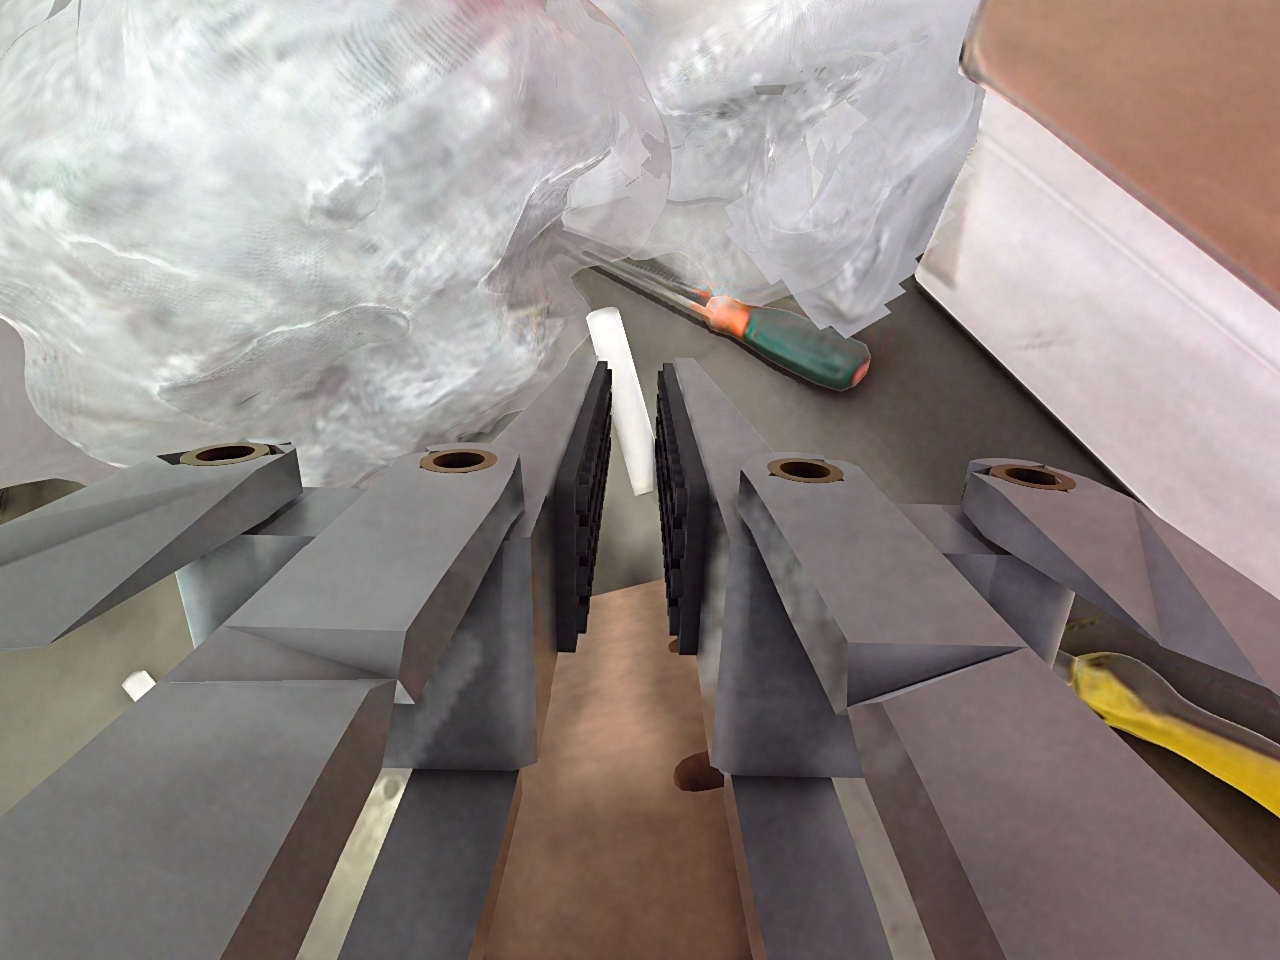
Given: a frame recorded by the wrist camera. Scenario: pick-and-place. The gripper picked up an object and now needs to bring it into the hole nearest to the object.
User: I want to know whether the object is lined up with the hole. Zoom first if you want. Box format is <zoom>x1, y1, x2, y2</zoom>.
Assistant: <zoom>440, 290, 880, 730</zoom>
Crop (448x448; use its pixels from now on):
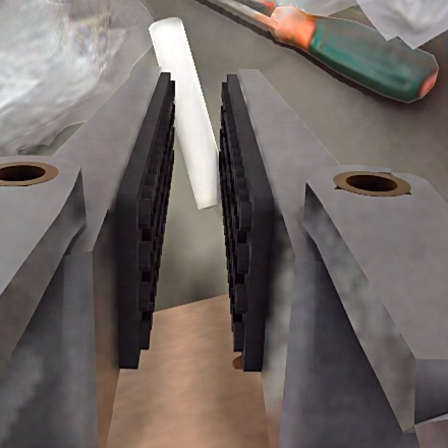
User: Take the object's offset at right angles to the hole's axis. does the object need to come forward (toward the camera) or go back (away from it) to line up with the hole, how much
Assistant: back, 4 mm
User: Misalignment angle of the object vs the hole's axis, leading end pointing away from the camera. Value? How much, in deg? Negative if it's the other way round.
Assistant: -8.0
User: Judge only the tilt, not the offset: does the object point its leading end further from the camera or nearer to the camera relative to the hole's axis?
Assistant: Nearer
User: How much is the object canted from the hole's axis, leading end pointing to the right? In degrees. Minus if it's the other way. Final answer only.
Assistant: +0.7
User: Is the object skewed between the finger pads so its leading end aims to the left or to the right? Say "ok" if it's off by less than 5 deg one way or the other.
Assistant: Right
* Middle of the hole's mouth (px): (255, 358)
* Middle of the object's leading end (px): (215, 206)
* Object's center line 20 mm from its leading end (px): (190, 115)
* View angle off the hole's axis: 70.0 deg
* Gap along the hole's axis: 0.035 m
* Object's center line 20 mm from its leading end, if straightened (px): (190, 113)
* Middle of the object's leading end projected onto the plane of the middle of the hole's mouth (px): (256, 365)
